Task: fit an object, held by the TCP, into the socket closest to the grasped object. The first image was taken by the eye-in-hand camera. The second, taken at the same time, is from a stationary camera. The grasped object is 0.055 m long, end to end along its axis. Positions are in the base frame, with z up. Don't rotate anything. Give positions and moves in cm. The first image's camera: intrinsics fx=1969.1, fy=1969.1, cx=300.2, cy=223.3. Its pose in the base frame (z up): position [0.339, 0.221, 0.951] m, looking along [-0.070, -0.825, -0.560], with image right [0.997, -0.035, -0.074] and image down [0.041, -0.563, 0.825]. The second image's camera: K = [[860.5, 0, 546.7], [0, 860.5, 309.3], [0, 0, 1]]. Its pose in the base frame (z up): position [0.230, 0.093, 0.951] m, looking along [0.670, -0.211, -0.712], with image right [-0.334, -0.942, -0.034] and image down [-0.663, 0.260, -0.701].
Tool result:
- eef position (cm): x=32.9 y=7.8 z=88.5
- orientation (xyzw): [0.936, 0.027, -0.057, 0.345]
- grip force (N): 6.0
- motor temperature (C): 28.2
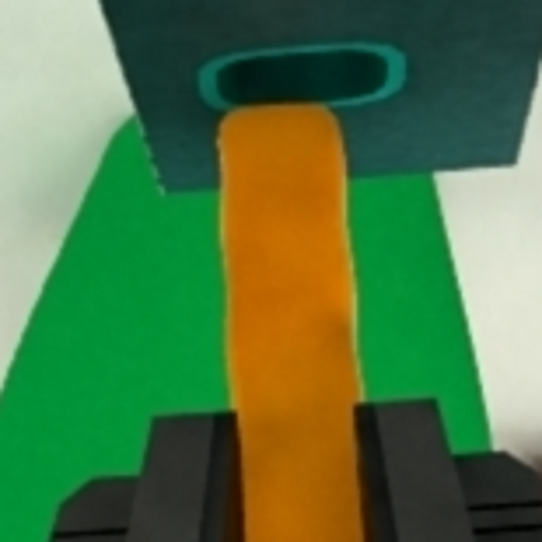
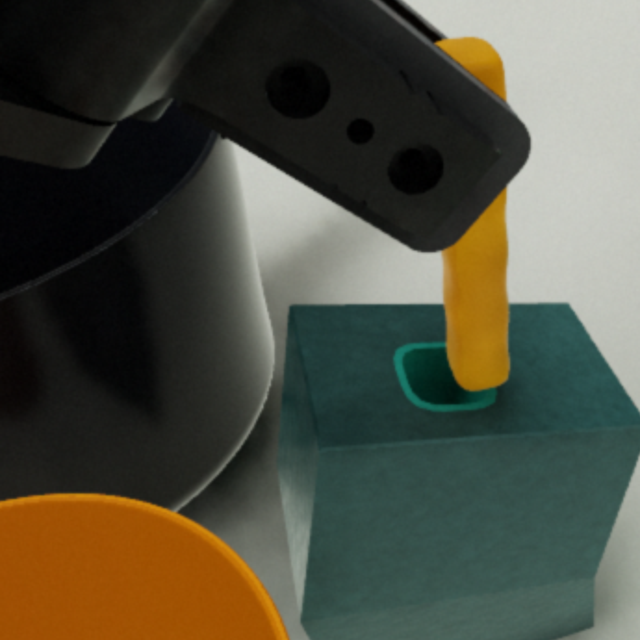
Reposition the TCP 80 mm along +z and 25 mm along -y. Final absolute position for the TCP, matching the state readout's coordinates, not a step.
x=32.9 y=5.3 z=96.5

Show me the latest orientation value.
[0.936, 0.027, -0.057, 0.345]

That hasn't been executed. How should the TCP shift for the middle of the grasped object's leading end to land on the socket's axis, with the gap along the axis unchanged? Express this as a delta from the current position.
x=0.3 y=0.5 z=0.1
